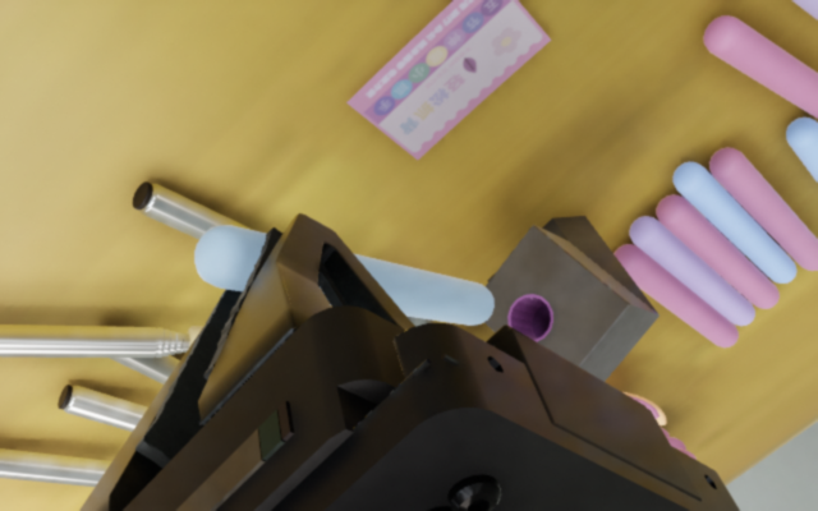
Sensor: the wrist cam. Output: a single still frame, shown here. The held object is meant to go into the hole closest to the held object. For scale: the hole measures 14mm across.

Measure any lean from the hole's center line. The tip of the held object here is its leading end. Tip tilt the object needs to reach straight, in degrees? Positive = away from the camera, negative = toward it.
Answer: +3.5°
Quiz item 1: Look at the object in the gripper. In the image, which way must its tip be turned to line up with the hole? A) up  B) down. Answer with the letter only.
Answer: B
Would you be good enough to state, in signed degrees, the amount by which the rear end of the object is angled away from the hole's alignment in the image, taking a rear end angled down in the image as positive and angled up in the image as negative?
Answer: +1.7°
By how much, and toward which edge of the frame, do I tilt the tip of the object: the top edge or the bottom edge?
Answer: 1.7° toward the bottom edge
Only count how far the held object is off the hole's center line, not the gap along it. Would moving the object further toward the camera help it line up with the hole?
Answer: Yes
